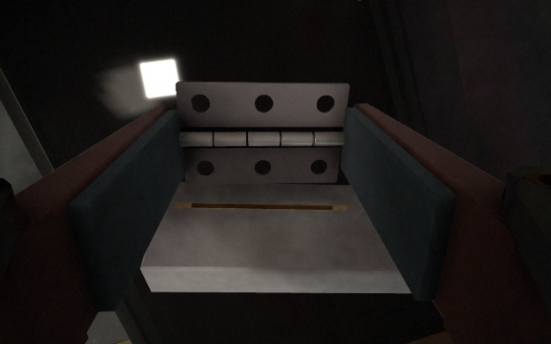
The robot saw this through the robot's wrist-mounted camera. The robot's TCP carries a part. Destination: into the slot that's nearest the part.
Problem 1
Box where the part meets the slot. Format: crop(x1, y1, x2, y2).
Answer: crop(80, 0, 370, 290)
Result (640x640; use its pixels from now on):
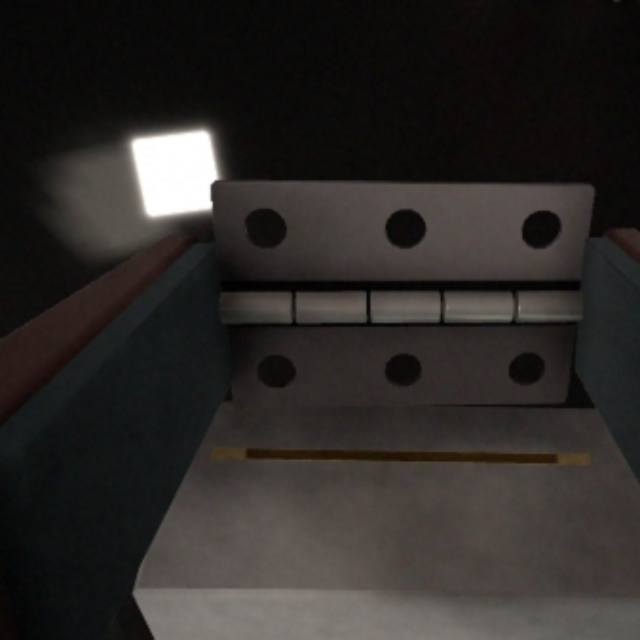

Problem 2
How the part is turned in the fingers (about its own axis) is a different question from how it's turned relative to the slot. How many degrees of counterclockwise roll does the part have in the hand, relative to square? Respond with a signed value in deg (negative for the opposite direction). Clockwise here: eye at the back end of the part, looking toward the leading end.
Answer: 2
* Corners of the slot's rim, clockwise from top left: [246, 448], [557, 453], [558, 463], [244, 458]

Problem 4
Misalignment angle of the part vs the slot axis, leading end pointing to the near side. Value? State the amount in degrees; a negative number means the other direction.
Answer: 17
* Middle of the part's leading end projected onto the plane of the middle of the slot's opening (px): [401, 455]

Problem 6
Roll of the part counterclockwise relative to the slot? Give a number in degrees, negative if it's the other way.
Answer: 3

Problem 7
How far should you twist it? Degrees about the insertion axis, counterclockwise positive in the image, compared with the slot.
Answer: -3

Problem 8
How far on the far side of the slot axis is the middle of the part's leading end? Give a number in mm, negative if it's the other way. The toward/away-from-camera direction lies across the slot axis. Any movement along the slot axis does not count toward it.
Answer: 0.2

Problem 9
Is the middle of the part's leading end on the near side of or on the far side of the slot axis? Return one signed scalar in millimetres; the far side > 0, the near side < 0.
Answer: 0.2
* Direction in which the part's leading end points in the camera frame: [-0.03, 0.87, 0.49]

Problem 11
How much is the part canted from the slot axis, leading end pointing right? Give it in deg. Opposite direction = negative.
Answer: 1
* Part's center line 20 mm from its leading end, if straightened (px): [405, 301]
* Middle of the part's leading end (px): [402, 404]
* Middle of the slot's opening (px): [402, 456]
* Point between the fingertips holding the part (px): [404, 304]
